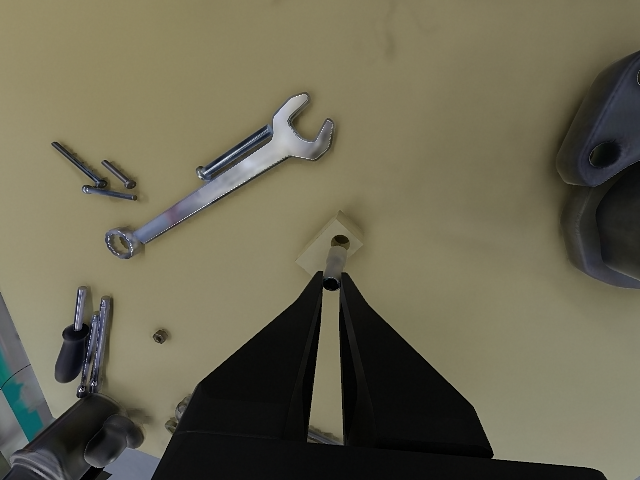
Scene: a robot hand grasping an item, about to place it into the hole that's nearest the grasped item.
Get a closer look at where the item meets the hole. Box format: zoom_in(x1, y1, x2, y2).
zoom_in(300, 220, 400, 320)
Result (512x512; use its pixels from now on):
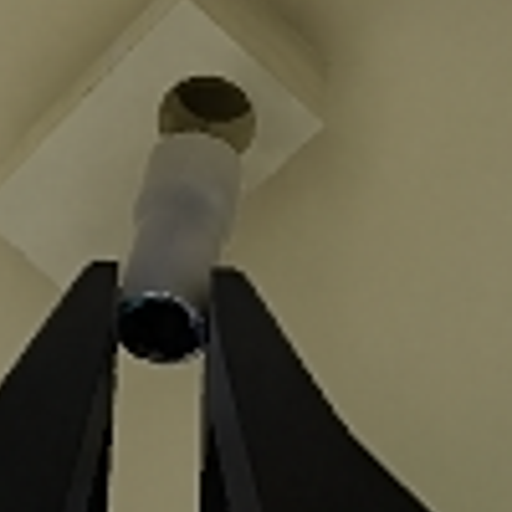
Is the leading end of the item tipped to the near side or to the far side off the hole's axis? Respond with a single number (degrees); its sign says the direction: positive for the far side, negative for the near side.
-14
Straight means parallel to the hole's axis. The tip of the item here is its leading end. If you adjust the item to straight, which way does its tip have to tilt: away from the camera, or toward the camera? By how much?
Away from the camera, 14 degrees
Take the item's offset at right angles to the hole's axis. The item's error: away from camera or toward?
Away from the camera.
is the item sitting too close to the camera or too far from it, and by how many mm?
too far from the camera, 1.8 mm
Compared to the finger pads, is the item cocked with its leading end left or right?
Right
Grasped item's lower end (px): [195, 170]
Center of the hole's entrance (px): [206, 121]
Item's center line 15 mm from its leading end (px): [174, 261]
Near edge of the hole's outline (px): [218, 77]
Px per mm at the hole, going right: 8.4
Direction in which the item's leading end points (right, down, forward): [0.20, -0.57, 0.80]
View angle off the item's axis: 39°
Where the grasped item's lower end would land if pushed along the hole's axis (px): [204, 135]
